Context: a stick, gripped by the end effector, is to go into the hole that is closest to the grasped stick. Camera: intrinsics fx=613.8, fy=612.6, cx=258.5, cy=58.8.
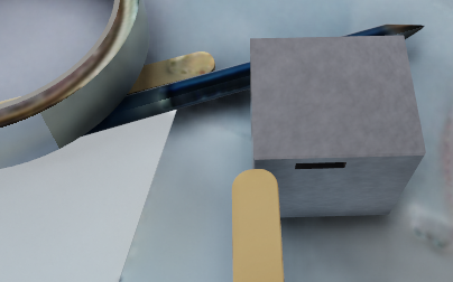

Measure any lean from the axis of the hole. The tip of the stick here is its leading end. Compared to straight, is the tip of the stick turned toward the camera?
No

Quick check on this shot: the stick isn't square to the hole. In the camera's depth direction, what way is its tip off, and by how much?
Away from the camera, 6.2°

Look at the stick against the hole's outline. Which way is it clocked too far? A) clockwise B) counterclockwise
B

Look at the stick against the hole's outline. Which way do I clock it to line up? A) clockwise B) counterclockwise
A

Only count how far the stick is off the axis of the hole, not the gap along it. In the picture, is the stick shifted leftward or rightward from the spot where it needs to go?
It's shifted leftward.

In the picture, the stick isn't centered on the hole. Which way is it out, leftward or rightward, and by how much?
Leftward, 14.3 mm

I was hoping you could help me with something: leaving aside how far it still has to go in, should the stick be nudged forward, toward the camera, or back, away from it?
back

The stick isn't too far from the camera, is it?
No, it isn't.

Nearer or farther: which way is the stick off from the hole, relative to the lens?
Nearer
